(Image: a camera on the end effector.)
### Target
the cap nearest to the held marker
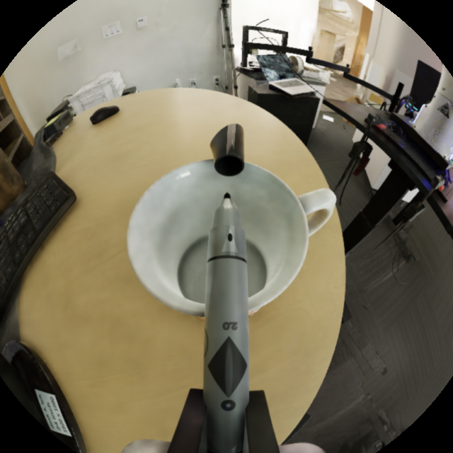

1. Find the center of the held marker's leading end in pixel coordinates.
[227, 191]

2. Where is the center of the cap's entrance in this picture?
[229, 165]

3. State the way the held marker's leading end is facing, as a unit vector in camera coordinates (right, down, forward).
[0.01, -0.85, 0.53]

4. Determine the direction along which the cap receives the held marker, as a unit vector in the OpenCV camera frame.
[0.03, -0.85, 0.52]

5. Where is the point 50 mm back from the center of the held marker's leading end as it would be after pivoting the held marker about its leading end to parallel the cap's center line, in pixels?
[224, 298]

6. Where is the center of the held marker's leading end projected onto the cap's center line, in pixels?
[228, 188]

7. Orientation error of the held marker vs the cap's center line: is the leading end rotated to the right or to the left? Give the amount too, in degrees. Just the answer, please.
Left, 1°

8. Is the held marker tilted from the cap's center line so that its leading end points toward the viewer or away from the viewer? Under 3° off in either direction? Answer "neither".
neither

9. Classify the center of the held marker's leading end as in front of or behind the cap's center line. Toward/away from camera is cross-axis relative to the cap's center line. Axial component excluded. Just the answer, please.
Behind

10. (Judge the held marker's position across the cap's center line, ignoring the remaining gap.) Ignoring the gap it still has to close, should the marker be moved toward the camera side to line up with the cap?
Yes

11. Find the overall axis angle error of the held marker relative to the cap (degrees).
1°
